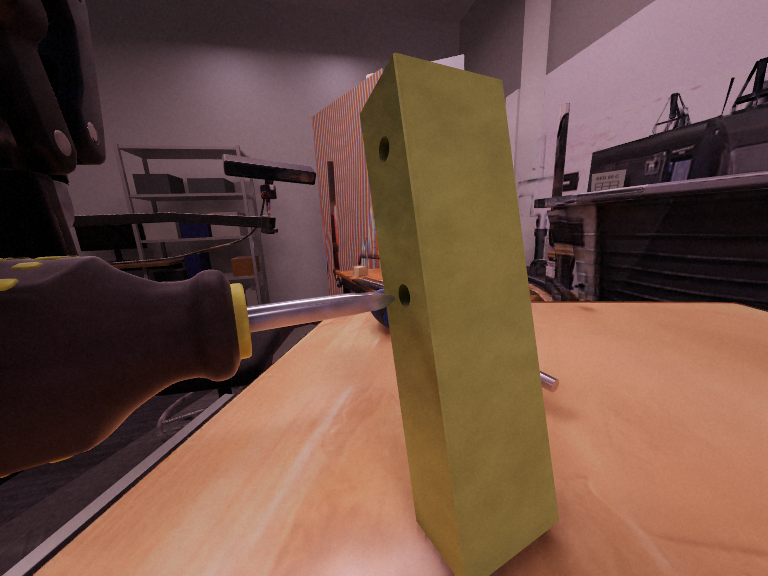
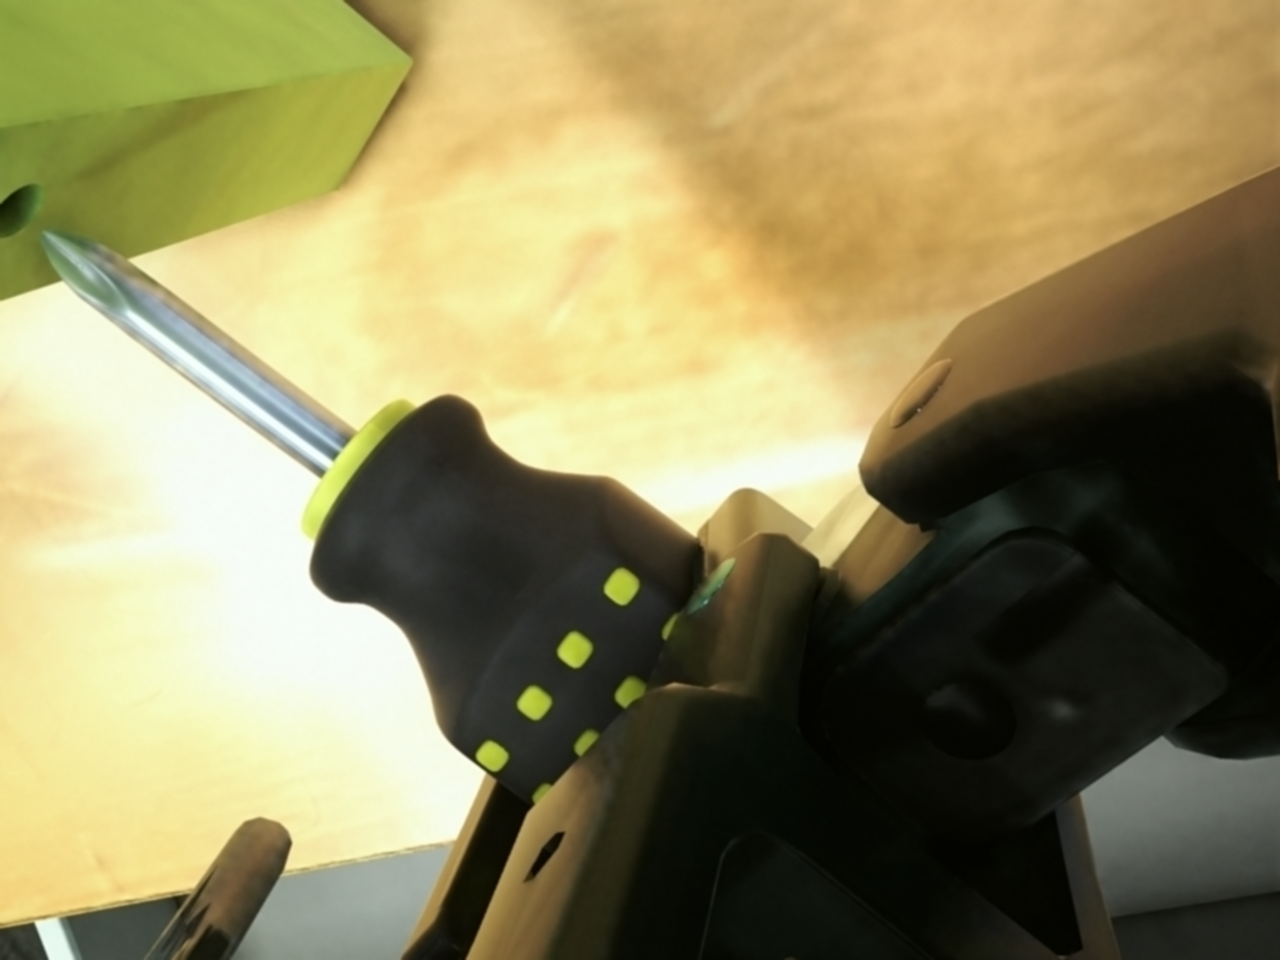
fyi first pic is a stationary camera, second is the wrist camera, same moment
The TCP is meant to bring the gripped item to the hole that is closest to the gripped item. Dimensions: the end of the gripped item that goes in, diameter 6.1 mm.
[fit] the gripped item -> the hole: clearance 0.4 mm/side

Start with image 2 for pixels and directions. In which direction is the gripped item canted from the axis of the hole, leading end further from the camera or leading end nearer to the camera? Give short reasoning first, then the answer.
Leading end at (45, 234)
50 mm back along its center line: (439, 532)
If it were straight, that would be at (429, 548)
The difference has a component of 1.7 px nearer to the camera
At about 0.58 px/mm, that's 1.7 / 0.58 = 2.9 mm
Its tail end leans asin(2.9 / 50) = 3° that way, so its leading end points further from the camera
Final answer: further
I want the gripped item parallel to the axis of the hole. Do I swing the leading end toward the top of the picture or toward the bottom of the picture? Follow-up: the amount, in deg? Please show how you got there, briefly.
Leading end at (45, 234)
50 mm back along its center line: (439, 532)
If it were straight, that would be at (429, 548)
The difference has a component of 18.8 px toward the top of the picture
At about 9.96 px/mm, that's 18.8 / 9.96 = 1.9 mm
Its tail end leans asin(1.9 / 50) = 2° that way, so its leading end points toward the bottom of the picture
Final answer: up, 2 degrees
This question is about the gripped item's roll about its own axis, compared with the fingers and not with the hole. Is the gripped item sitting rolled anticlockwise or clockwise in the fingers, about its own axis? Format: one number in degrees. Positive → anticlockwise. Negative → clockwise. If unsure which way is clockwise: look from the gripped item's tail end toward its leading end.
4
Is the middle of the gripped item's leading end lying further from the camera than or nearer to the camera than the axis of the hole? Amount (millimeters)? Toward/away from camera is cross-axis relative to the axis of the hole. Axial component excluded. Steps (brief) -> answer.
Image 2: leading end at (45, 234), hole at (17, 211)
Image 1: leading end at (393, 298), hole at (404, 295)
Let g be the gap along the axis, d the offset away from image 2's camera, and s the offset downward in image 2
s ≈ 0.0 mm
In image 2 it looks 3.2 mm out along the axis: 0.9 g + 0.44 d = 3.2
In image 1 it looks 0.2 mm across the axis (down is positive): 0.77 d - 0.64 s = 0.2
Solving: g = 3.4 mm, d = 0.3 mm
Final answer: further, 0.3 mm
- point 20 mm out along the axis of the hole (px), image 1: (339, 306)
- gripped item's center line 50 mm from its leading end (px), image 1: (186, 328)
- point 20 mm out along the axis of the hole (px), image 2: (173, 339)
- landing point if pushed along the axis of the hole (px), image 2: (18, 212)
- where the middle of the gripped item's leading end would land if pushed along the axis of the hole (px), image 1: (403, 296)
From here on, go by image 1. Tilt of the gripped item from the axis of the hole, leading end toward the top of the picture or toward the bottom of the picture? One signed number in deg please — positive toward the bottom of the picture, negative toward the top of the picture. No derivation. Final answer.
1
